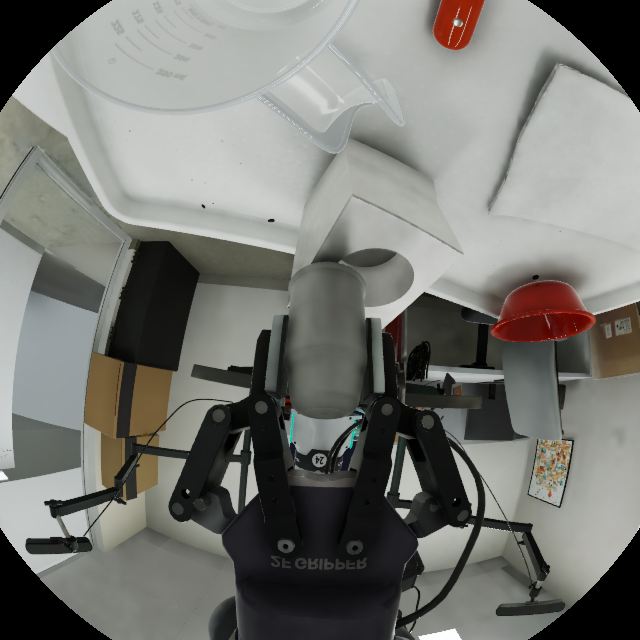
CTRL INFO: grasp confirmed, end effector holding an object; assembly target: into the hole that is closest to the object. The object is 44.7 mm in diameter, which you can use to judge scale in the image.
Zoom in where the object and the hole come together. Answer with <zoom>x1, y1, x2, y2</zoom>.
<zoom>180, 170, 470, 460</zoom>
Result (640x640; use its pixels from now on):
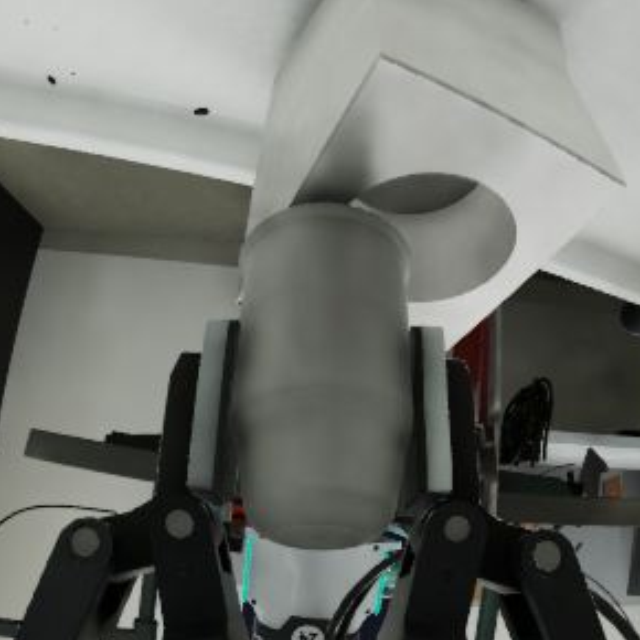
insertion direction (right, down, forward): [0.04, -0.82, 0.58]
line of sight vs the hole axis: 47°
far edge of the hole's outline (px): (422, 302)
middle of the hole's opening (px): (425, 244)
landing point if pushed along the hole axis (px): (325, 256)
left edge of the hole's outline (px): (332, 249)
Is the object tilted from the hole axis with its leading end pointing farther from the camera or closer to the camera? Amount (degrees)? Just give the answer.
2° farther
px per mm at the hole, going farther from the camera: 2.7
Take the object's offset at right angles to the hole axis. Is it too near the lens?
No
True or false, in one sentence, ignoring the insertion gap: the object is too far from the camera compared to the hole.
True, it is too far from the camera.
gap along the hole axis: 2.2 mm
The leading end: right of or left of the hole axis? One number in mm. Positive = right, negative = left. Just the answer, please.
-26.1
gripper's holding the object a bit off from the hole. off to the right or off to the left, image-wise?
to the left
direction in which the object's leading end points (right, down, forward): [0.03, -0.80, 0.60]
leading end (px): (325, 263)
